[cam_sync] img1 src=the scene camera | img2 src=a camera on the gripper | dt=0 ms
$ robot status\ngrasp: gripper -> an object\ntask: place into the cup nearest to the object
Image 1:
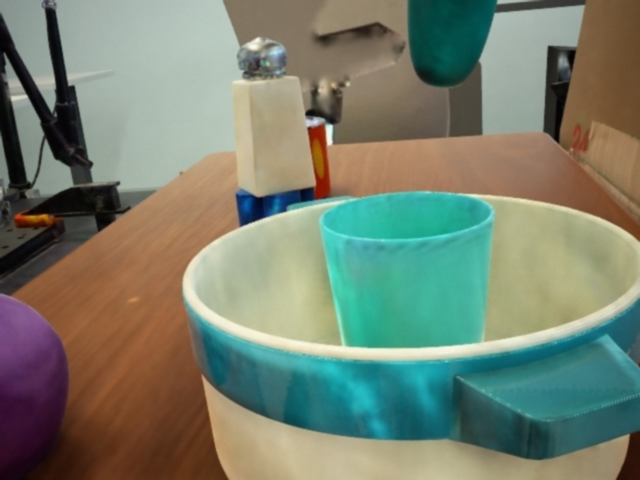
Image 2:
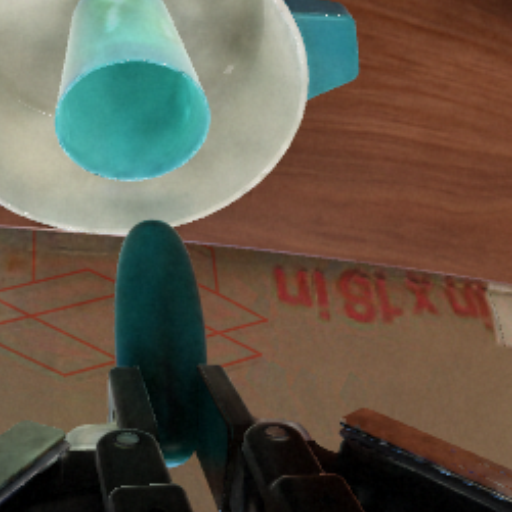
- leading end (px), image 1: (440, 87)
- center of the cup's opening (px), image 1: (405, 213)
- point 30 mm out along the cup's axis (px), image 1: (399, 105)
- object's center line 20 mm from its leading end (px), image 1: (450, 10)
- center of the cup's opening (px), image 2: (132, 124)
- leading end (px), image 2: (150, 226)
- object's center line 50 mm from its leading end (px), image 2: (162, 388)
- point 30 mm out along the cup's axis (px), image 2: (140, 188)
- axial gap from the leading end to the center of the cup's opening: 33.5 mm
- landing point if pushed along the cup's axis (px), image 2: (142, 152)
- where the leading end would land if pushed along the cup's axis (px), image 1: (444, 206)
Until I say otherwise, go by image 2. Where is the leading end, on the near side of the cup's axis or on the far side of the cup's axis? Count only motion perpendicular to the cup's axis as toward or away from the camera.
far side
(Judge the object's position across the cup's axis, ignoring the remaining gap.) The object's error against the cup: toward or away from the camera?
Away
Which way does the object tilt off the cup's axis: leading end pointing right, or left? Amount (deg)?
right, 1 degree
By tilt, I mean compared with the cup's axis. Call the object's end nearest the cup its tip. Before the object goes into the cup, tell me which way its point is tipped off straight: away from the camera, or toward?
Toward
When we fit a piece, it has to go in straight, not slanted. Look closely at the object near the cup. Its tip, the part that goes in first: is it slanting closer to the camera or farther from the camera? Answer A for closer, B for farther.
A
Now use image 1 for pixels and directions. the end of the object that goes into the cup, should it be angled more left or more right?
right
